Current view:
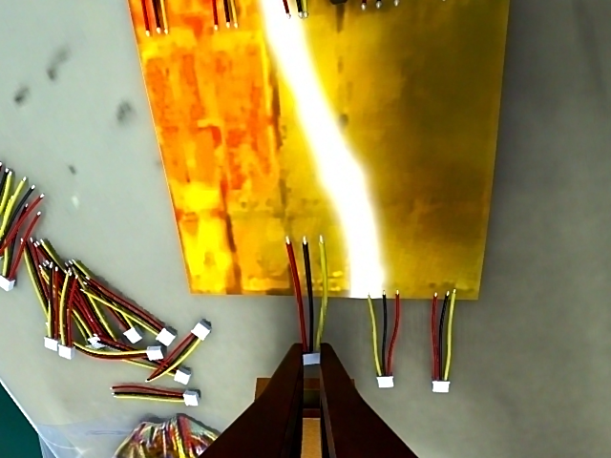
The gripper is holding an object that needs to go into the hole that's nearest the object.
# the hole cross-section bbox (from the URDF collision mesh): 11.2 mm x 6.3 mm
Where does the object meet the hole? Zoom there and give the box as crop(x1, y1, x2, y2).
crop(230, 310, 360, 440)
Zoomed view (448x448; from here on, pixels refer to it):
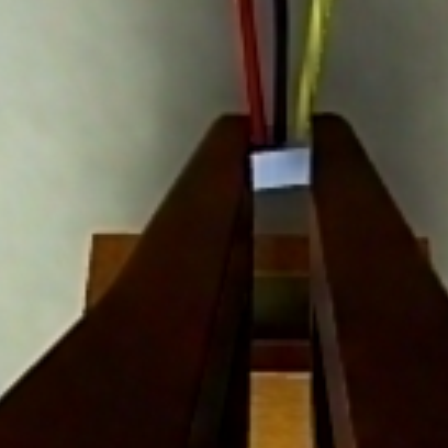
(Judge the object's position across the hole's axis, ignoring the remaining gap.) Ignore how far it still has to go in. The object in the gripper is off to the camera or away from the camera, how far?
Away from the camera, 5 mm.
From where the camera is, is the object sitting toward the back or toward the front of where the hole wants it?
back
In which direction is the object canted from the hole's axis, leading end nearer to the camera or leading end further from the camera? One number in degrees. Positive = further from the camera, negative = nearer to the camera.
1
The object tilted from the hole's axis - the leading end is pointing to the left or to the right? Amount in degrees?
right, 1°
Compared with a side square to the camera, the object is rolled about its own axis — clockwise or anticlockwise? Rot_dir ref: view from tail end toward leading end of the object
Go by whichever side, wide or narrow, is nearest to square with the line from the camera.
anticlockwise
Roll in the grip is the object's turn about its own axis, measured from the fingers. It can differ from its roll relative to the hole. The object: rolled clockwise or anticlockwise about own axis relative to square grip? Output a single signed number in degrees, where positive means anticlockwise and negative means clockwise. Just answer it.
9
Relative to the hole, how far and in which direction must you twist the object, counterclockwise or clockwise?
Twist it 7° clockwise.
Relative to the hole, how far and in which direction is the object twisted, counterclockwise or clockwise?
It's twisted 7° counterclockwise.
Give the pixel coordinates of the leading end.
(278, 175)
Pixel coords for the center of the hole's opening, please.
(270, 307)
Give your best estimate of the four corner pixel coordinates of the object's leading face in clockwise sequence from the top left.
(243, 166), (309, 158), (314, 185), (247, 193)
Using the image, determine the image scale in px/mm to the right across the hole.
10.3
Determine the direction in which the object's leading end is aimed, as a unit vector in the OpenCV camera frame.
[-0.01, 0.78, 0.62]
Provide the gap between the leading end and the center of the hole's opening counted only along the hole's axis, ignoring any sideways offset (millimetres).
15 mm
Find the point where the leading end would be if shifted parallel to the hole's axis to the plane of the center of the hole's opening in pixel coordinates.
(273, 260)
